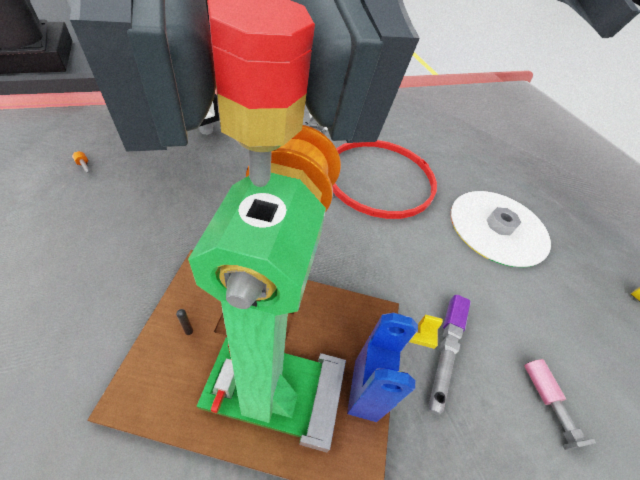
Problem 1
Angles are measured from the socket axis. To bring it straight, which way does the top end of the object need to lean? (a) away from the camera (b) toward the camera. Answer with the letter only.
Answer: a

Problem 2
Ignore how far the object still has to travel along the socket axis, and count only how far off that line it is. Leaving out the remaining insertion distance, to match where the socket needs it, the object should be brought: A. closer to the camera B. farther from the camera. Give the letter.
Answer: B
